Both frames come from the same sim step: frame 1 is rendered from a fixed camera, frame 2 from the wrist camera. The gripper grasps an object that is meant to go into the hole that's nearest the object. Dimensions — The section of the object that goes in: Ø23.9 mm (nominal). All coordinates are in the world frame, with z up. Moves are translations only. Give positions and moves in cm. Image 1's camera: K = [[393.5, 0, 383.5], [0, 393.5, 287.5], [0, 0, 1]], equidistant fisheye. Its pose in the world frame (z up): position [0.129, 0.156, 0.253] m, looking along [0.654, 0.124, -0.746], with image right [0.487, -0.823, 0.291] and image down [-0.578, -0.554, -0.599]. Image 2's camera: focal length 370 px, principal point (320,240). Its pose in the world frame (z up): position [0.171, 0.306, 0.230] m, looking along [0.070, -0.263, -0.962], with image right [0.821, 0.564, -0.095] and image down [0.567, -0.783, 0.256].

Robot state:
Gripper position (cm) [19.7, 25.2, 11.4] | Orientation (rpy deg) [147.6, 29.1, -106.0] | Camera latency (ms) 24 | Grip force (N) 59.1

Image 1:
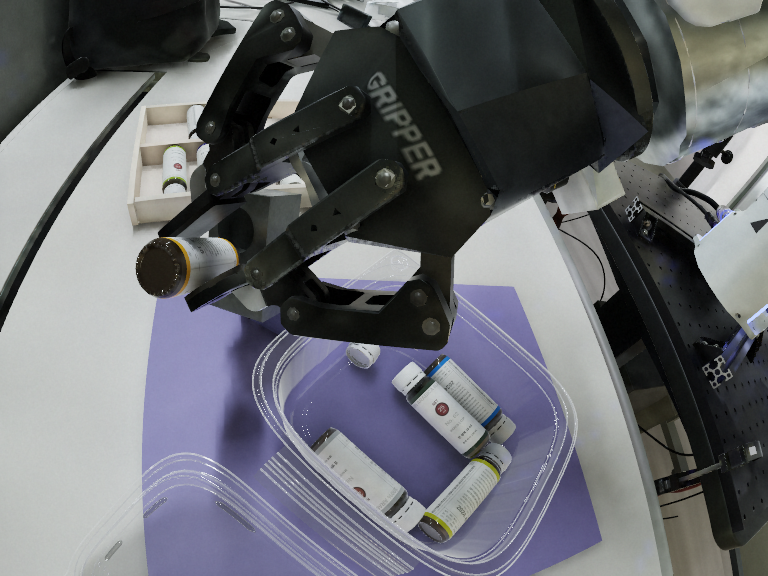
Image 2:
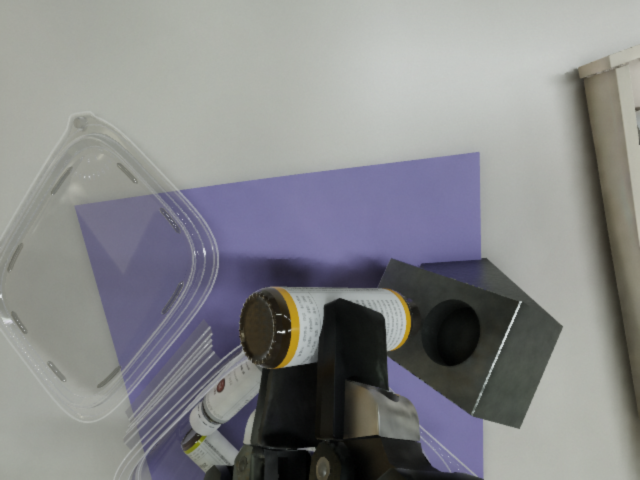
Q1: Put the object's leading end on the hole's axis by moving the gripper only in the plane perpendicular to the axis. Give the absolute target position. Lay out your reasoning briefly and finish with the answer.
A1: Now at [19.7, 25.2, 11.4]
Move by [0.6, 0.8, 1.1]
x: 19.7 + 0.6 = 20.3
y: 25.2 + 0.8 = 26.0
z: 11.4 + 1.1 = 12.5
Answer: [20.3, 26.0, 12.5]
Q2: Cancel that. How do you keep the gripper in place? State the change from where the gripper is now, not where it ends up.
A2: [0.0, 0.0, 0.0]
